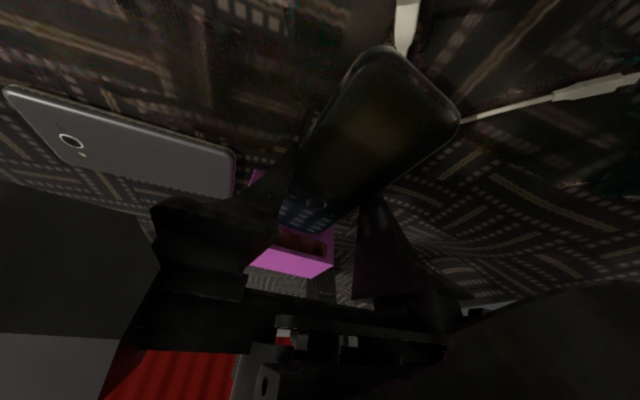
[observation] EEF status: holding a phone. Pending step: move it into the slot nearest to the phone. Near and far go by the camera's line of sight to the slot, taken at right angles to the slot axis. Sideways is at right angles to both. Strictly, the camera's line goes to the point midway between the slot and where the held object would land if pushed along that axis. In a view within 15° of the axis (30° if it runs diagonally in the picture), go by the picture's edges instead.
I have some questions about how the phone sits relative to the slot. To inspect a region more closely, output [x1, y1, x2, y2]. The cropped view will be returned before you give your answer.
[200, 0, 490, 290]
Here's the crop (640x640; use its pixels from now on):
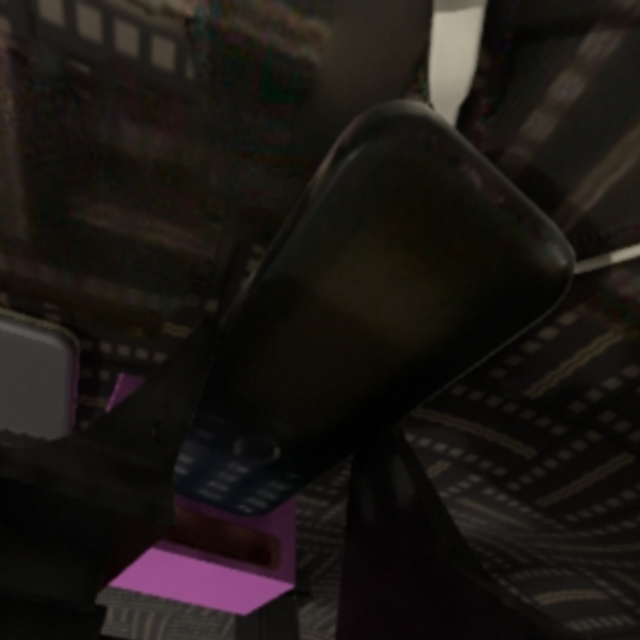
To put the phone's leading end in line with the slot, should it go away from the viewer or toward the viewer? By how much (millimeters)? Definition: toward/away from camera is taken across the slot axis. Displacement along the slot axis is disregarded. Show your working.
Leading end at (198, 490), slot at (208, 533)
Gap along the axis ≈ 3.7 mm
Pushed straight in, it lands at (195, 494)
Its miss has a component of 21.0 px away from the viewer
Scale that way ≈ 2.12 px/mm
Offset = 21.0 / 2.12 = 9.9 mm
Final answer: 9.9 mm toward
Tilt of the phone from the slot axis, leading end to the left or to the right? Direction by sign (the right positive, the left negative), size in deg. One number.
-4
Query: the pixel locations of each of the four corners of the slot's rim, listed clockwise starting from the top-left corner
(140, 497), (273, 537), (271, 568), (131, 530)
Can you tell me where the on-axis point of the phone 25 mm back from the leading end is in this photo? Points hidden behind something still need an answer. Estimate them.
(226, 462)
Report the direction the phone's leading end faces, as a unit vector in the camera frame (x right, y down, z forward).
[-0.52, 0.50, 0.69]
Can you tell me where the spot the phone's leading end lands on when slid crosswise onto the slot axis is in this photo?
(211, 530)
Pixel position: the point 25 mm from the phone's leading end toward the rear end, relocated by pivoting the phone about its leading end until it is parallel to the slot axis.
(223, 459)
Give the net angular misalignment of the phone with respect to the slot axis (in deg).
4
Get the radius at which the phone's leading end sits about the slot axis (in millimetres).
17.4
